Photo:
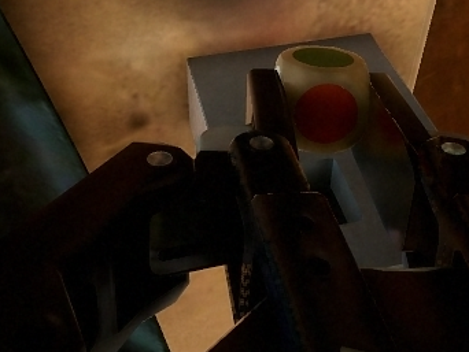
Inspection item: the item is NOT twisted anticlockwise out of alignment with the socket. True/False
True
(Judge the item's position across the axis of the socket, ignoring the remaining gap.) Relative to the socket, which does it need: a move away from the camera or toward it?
away
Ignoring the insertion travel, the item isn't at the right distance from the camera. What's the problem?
It's too close to the camera.
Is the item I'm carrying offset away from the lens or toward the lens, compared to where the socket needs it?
It's offset toward the lens.
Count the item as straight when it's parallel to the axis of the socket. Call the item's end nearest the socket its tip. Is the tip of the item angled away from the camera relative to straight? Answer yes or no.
no
